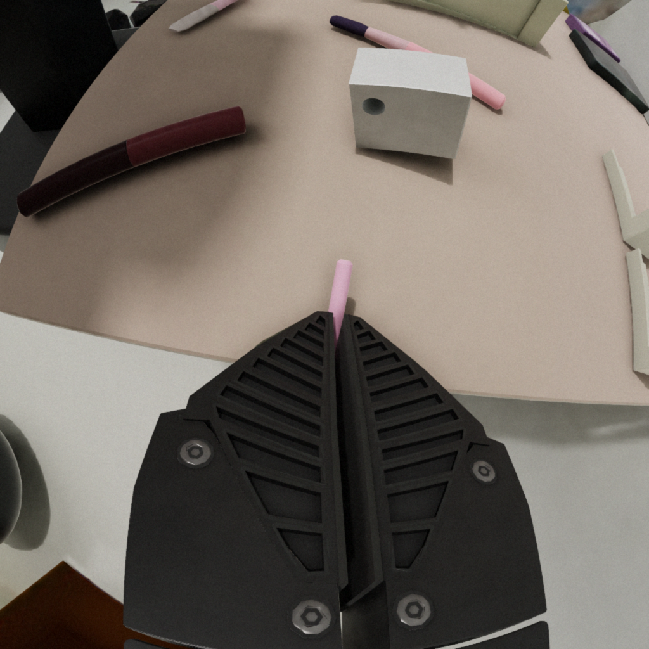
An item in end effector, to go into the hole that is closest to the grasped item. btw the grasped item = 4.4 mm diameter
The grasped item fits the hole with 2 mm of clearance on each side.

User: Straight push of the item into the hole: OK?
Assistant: Not yet. Tilt the item's tail end 27° toward the viewer, pivoting on its leading end. Then guide it straight in.
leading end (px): [345, 260]
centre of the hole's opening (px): [373, 106]
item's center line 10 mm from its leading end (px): [339, 296]
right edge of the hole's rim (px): [385, 108]
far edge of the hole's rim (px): [372, 114]
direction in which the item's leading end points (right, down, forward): [0.16, -0.95, -0.27]
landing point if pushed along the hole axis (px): [372, 107]
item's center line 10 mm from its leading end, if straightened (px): [339, 295]
